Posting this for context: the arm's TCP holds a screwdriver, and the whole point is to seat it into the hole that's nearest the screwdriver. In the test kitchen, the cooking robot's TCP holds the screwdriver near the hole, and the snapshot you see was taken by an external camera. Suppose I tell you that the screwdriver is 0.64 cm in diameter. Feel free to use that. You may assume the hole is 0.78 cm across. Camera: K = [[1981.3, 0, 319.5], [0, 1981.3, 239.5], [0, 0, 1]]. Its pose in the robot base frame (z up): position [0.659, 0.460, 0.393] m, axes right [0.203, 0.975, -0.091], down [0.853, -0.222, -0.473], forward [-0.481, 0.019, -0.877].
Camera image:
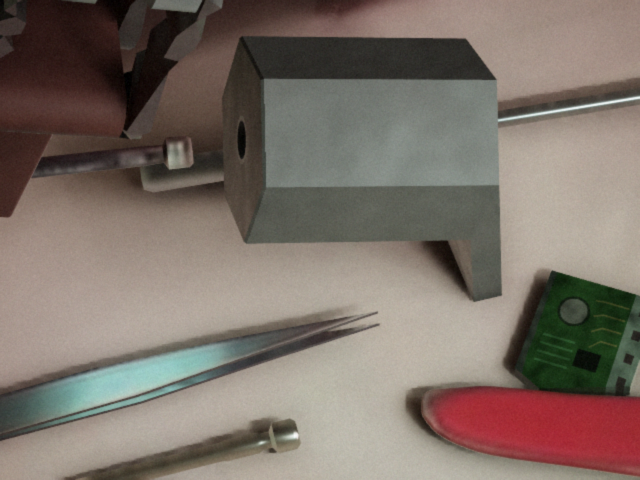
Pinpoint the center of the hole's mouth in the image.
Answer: (241, 139)
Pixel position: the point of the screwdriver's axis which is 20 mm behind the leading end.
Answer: (91, 161)
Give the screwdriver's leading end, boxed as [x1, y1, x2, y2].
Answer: [190, 134, 193, 166]
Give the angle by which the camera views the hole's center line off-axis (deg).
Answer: 77
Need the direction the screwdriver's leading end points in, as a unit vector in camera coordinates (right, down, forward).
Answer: [0.99, -0.11, 0.09]
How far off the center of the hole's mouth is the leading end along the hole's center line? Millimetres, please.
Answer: 10.5 mm
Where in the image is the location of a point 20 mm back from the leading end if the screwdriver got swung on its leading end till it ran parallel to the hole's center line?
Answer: (92, 151)
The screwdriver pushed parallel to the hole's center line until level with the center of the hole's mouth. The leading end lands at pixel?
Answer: (243, 150)
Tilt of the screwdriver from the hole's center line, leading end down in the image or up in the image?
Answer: up
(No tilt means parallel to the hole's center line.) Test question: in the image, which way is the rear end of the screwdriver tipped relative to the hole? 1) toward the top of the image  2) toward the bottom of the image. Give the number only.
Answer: 2
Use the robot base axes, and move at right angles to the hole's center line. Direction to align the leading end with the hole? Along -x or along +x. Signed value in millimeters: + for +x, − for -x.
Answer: -2.6
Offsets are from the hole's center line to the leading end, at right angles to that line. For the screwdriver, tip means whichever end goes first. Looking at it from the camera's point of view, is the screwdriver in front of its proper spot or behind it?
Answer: front
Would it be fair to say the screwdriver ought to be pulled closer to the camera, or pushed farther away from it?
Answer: pushed
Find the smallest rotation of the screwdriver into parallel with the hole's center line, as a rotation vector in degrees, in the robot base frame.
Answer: [-11, 1, 0]
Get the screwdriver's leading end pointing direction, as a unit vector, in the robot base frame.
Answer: [0.06, 0.99, -0.12]
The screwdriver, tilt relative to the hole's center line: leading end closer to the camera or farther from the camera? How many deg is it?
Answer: 9° closer
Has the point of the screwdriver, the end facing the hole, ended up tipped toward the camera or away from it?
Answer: Toward the camera
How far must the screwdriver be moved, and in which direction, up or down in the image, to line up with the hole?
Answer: 2.1 mm up
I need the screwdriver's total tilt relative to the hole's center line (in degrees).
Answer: 11
